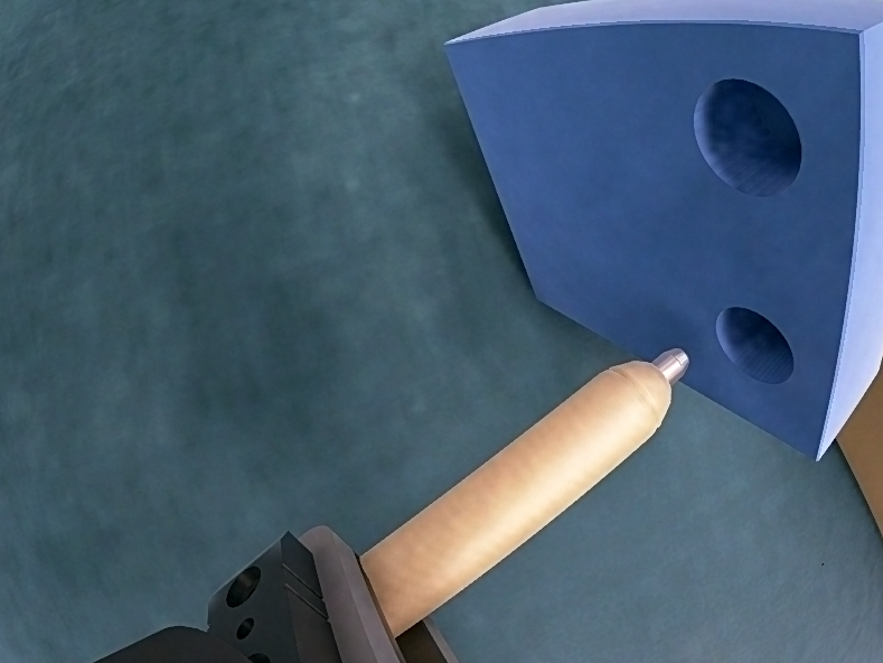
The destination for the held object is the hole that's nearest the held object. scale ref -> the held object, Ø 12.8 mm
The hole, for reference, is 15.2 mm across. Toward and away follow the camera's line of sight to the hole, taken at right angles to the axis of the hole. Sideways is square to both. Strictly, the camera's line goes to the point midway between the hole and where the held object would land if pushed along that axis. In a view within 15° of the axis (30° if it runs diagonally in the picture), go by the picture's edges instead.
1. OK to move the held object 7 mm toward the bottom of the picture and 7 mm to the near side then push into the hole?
Not yet. Tilt the held object's back end 2 degrees toward the bottom of the picture and 3 degrees to the near side, pivoting on its leading end. Then make that move, and slide it straight in.
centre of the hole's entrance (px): (753, 347)
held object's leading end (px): (683, 355)
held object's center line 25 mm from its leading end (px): (567, 452)
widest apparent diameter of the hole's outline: 94 px
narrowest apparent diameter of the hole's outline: 55 px
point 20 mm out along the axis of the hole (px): (673, 430)
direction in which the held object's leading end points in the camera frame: [0.76, -0.57, 0.30]
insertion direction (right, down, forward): [0.73, -0.58, 0.36]
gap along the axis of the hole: 7 mm
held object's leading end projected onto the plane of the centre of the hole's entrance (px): (706, 332)
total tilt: 4 degrees
